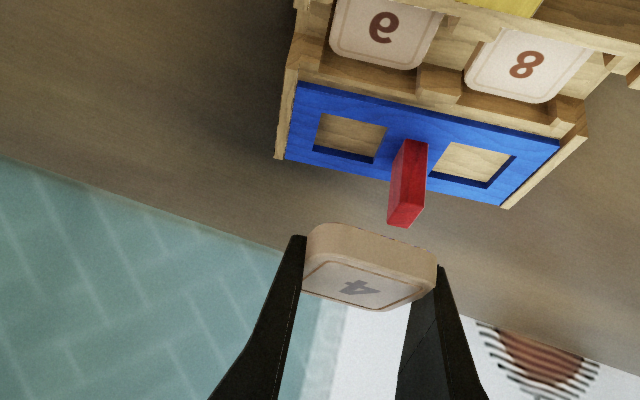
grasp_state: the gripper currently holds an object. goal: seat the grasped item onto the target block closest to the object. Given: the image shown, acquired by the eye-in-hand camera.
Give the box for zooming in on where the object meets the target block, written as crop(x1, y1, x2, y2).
crop(180, 0, 560, 380)
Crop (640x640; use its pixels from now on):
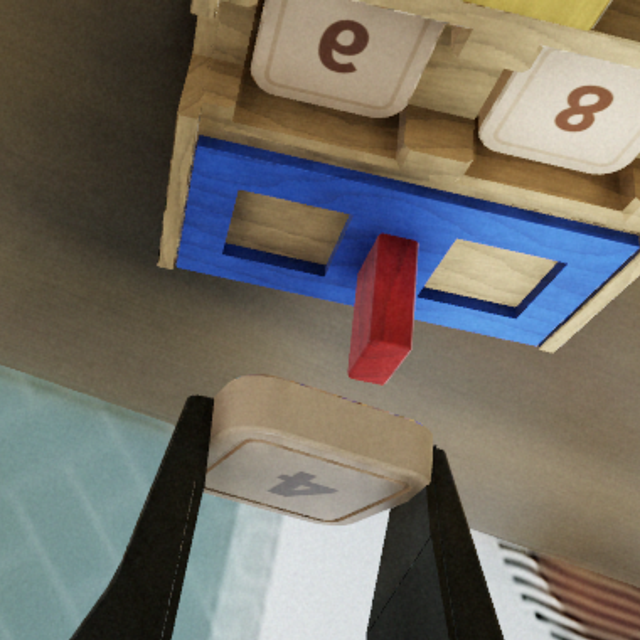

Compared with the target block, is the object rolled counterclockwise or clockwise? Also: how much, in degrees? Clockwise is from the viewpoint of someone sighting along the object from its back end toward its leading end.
13.0 degrees clockwise

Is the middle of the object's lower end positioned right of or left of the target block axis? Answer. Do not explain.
Right

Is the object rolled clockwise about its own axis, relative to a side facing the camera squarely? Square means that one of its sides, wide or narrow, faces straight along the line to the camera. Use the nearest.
Yes

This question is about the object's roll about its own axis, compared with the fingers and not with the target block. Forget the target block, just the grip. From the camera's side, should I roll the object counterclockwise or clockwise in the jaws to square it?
counterclockwise

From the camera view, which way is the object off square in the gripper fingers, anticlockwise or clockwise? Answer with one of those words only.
clockwise

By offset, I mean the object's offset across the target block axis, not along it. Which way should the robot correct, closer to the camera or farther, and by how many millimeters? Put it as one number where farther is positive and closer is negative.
-8.9 mm

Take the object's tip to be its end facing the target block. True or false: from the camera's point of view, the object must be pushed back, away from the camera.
False

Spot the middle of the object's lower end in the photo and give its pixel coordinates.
[301, 432]

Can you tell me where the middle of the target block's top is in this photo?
[343, 47]

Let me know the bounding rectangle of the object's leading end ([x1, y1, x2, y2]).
[173, 363, 450, 484]

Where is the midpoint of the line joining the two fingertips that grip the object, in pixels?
[295, 482]

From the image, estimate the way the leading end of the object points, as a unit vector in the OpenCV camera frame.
[0.16, -0.87, 0.47]

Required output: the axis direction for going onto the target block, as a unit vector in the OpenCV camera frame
[0.16, -0.86, 0.48]

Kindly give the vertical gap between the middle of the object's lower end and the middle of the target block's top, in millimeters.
64.1

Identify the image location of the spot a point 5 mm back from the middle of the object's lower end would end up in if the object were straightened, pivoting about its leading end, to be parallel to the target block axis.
[297, 466]

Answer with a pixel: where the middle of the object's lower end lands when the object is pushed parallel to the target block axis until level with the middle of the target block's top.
[345, 89]
